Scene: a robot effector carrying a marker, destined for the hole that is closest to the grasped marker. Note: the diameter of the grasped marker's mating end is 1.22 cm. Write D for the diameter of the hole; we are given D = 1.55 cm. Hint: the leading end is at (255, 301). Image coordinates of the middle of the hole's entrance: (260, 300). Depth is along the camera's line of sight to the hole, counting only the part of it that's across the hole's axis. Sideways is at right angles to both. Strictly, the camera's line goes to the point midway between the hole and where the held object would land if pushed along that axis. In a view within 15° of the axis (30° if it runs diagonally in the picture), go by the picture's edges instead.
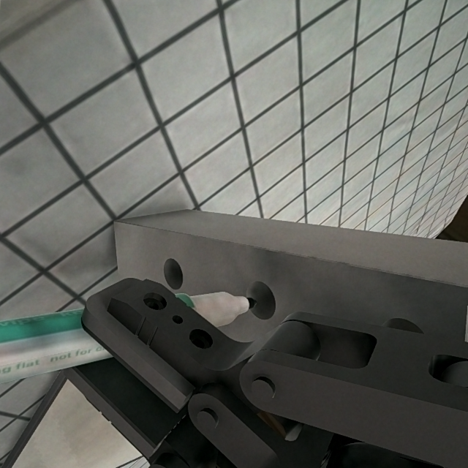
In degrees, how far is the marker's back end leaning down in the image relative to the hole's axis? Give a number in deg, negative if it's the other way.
-7
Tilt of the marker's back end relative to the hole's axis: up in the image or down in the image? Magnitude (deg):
7 degrees up
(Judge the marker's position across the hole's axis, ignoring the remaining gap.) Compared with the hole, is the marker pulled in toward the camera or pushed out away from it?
Pushed out
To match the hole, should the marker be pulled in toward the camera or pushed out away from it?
Pulled in
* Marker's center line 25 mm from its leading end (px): (206, 311)
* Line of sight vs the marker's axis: 45 degrees
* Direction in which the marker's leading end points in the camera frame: [0.73, -0.03, 0.68]
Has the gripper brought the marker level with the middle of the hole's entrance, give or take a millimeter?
Yes
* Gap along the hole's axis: 0.4 mm
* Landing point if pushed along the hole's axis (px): (256, 301)
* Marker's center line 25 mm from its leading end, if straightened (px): (208, 320)
